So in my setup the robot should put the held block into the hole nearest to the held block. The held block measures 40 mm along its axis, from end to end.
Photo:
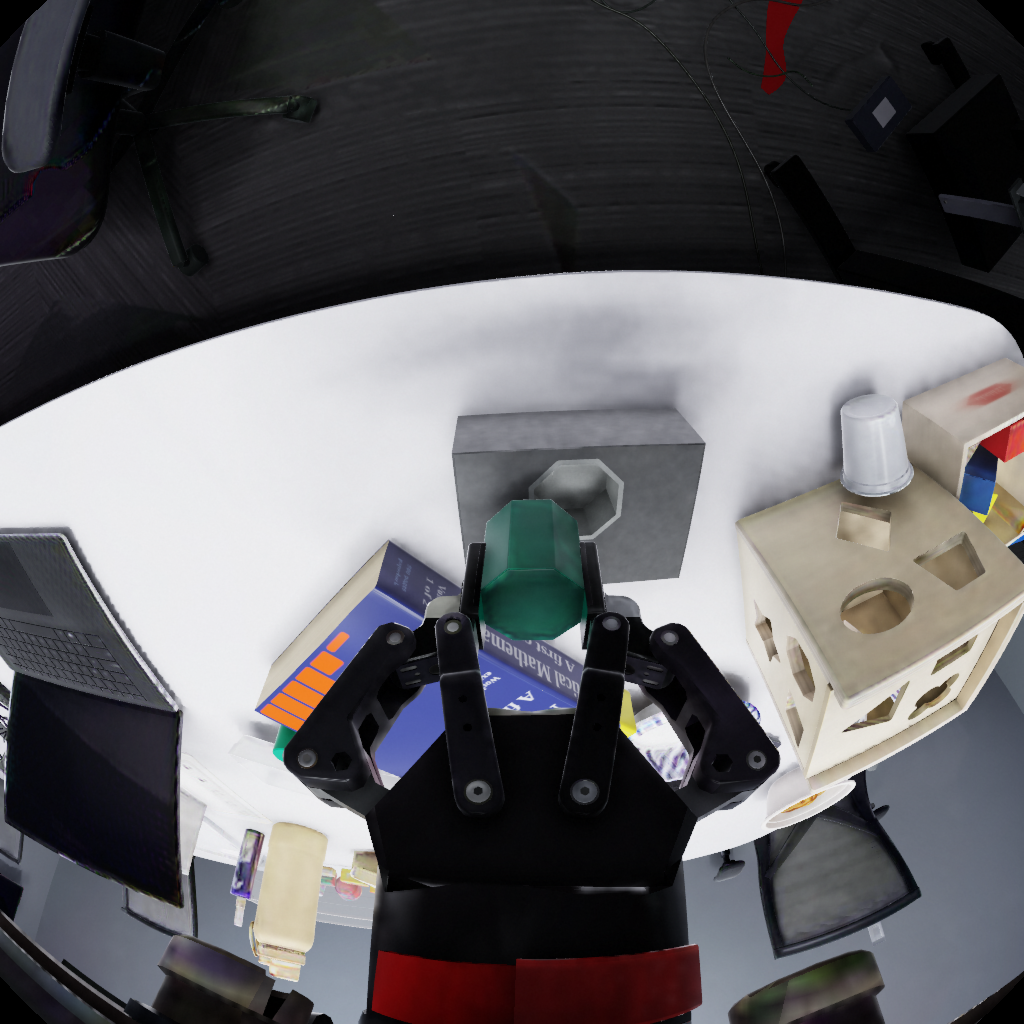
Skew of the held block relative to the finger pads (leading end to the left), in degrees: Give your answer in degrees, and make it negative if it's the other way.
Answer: 1

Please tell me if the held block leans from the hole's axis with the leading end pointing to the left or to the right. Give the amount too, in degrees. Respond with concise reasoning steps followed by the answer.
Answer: Leading end at [532, 536]
30 mm back along its center line: [532, 587]
If it were straight, that would be at [537, 585]
The difference has a component of 5.3 px to the left
At about 2.73 px/mm, that's 5.3 / 2.73 = 1.9 mm
Its tail end leans asin(1.9 / 30) = 4° that way, so its leading end points to the right
Answer: Right, 4 degrees

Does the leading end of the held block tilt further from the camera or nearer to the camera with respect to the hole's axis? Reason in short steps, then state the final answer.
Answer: If it were straight, the held block would be seen about 37° from end-on
It's seen about 39° from end-on
Its tail end leans 39 - 37 = 2° further from the camera, so its leading end points nearer to the camera
Answer: Nearer

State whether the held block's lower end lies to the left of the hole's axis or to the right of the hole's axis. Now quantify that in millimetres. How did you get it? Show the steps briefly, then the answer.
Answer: Leading end at [532, 536], hole at [576, 502]
Gap along the axis ≈ 23.0 mm
Pushed straight in, it lands at [528, 505]
Its miss has a component of 48.1 px to the left
Scale that way ≈ 2.2 px/mm
Offset = 48.1 / 2.2 = 21.9 mm
Answer: Left, 21.9 mm

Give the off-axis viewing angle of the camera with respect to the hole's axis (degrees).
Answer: 34 degrees

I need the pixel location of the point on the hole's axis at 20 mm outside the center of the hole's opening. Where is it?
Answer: [583, 527]

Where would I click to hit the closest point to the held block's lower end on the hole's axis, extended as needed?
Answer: [584, 531]

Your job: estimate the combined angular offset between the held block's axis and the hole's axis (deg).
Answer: 4 degrees
